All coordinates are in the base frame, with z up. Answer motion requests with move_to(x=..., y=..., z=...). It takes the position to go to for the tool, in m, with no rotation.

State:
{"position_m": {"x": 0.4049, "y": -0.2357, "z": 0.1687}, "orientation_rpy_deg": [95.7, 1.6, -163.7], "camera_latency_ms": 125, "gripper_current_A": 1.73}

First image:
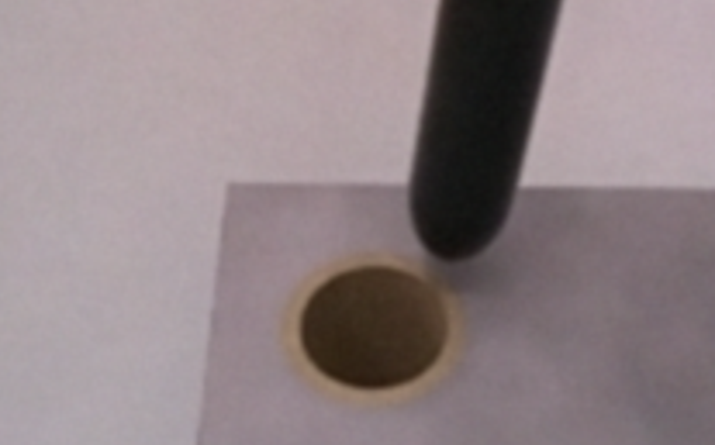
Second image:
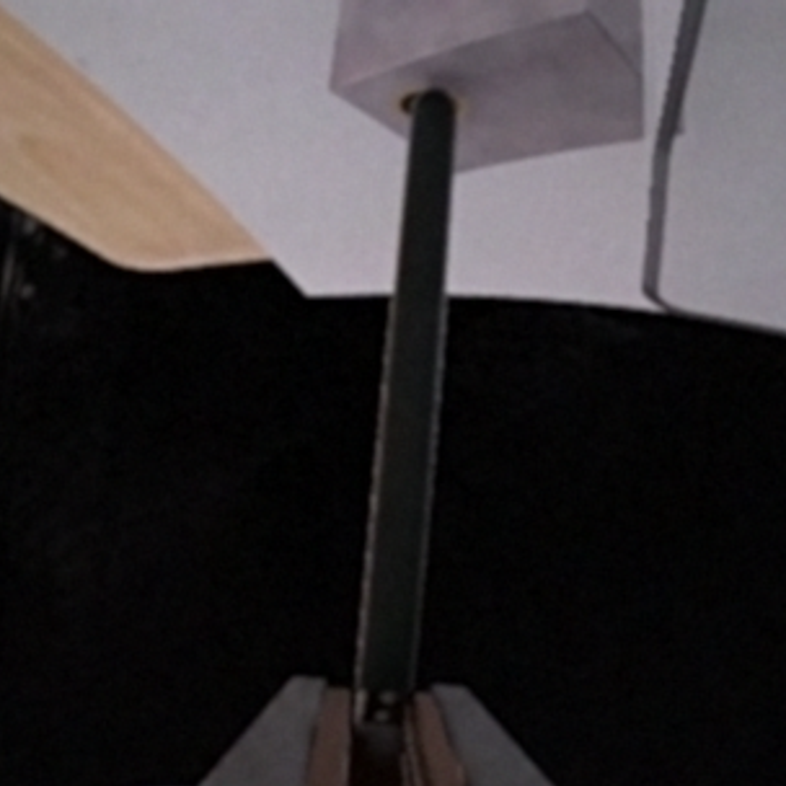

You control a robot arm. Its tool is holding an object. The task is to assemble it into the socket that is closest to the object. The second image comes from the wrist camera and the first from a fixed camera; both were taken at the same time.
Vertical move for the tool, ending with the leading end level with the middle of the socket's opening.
move_to(x=0.4049, y=-0.2357, z=0.1672)

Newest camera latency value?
125 ms

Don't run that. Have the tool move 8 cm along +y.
move_to(x=0.4049, y=-0.1557, z=0.1687)
